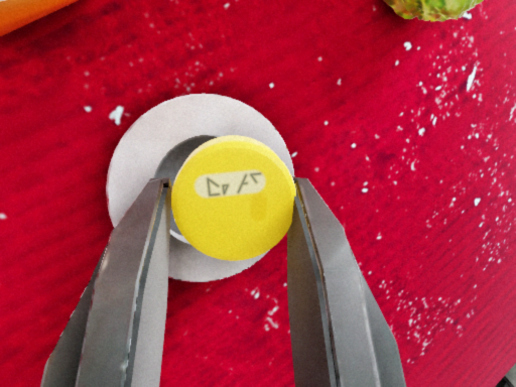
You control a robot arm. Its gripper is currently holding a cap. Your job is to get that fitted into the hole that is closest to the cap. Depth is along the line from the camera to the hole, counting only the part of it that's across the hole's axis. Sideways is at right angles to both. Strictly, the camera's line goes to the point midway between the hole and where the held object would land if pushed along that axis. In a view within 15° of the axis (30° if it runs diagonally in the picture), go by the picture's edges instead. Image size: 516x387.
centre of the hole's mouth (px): (211, 192)
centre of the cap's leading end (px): (234, 192)
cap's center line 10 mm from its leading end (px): (235, 202)
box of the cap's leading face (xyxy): [176, 135, 289, 244]
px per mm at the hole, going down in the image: 3.5
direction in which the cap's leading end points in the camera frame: [-0.10, -0.26, 0.96]
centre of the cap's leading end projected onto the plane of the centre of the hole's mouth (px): (229, 190)

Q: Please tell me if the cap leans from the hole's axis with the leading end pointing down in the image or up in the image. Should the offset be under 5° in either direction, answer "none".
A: up

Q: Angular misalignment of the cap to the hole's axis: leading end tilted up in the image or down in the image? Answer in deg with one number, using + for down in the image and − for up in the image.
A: -13

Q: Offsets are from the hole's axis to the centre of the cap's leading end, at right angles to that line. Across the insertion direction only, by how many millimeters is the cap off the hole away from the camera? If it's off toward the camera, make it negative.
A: +4.5 mm

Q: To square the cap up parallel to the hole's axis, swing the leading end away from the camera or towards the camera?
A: towards

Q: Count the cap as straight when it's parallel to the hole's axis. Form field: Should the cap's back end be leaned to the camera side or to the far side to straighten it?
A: The back end should be leaned 10° to the far side.
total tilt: 16°
